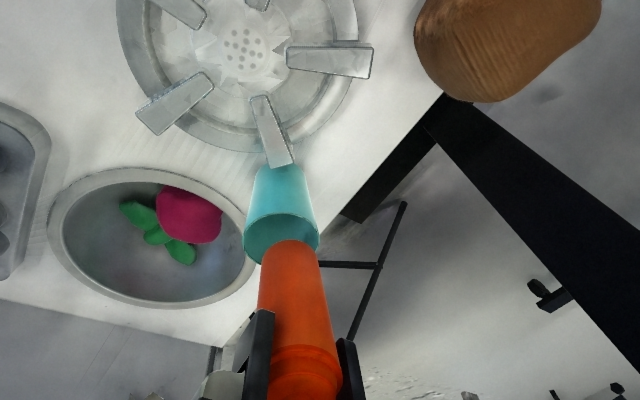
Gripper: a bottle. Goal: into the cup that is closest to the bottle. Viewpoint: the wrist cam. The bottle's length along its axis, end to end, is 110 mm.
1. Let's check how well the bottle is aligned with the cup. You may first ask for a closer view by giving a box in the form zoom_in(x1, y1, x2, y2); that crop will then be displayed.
zoom_in(170, 100, 470, 400)
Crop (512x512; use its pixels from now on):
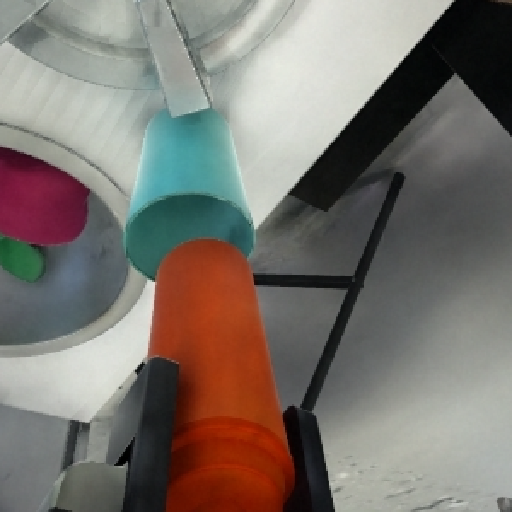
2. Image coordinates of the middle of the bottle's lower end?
(204, 279)
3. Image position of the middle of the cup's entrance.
(190, 243)
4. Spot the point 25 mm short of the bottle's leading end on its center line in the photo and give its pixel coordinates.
(206, 321)
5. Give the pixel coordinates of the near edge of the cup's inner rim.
(188, 194)
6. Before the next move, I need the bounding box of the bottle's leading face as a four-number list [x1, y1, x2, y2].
[156, 236, 251, 319]
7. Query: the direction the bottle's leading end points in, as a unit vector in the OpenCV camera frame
[-0.11, -0.35, 0.93]
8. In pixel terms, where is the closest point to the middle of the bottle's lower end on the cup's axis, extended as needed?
(190, 262)
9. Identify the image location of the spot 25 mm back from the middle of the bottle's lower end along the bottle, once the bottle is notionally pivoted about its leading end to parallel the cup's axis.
(207, 338)
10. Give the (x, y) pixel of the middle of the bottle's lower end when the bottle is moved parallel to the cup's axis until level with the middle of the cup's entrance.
(203, 259)
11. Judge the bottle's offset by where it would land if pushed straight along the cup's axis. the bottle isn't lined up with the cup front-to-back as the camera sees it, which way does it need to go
forward, toward the camera
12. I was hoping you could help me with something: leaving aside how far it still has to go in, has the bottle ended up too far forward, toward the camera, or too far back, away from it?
back
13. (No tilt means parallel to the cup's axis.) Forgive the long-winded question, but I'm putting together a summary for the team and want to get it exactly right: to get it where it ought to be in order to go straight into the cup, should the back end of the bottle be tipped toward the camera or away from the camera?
Away
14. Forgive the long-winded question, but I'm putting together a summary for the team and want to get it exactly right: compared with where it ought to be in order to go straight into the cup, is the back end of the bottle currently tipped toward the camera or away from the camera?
Toward
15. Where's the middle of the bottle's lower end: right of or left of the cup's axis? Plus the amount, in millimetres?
4.7 mm right
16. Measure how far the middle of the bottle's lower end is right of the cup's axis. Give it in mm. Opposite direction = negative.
4.7
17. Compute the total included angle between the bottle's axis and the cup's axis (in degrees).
16
